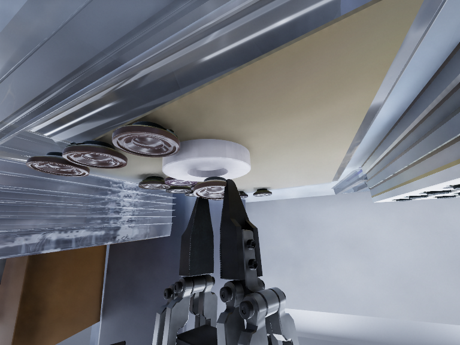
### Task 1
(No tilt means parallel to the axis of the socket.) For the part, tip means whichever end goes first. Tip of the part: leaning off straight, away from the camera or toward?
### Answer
Away
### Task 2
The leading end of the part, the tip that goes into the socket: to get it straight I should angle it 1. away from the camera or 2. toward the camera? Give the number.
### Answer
2
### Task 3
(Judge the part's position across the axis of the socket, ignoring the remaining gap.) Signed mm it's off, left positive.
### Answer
-5.7 mm
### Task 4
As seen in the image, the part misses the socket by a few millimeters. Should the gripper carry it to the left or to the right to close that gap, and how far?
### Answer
To the left, 5.7 mm
